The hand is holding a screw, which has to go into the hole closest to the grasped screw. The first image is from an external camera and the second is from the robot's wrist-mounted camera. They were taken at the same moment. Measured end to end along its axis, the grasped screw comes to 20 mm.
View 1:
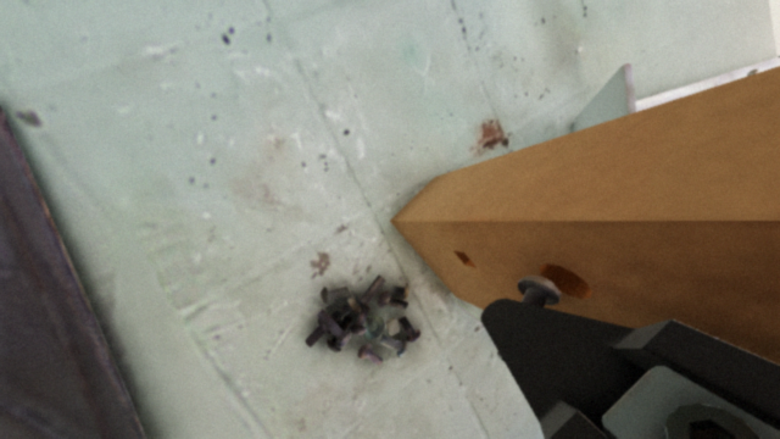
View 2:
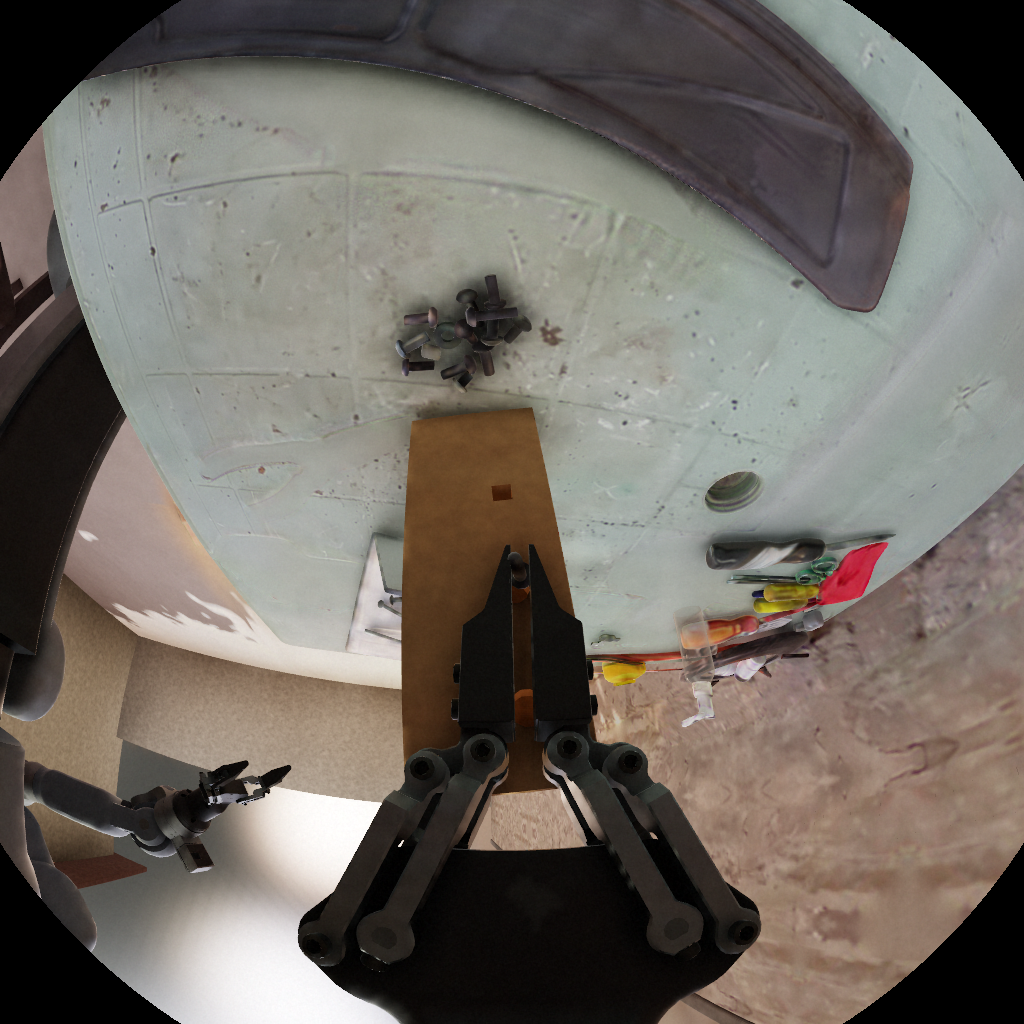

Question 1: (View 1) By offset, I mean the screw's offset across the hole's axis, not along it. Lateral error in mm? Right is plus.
-3.3 mm

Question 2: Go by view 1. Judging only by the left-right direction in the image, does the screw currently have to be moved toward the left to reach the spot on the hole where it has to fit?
No

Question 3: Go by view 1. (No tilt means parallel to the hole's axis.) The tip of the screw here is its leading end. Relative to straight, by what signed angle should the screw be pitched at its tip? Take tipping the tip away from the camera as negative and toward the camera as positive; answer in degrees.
+9°

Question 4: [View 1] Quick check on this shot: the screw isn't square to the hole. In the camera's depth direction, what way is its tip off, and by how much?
Away from the camera, 9°

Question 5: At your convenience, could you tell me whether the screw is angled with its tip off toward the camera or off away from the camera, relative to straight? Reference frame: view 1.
Away

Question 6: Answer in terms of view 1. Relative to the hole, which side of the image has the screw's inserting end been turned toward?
Left

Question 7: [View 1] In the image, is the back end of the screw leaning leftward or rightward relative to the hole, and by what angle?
Rightward, 10°
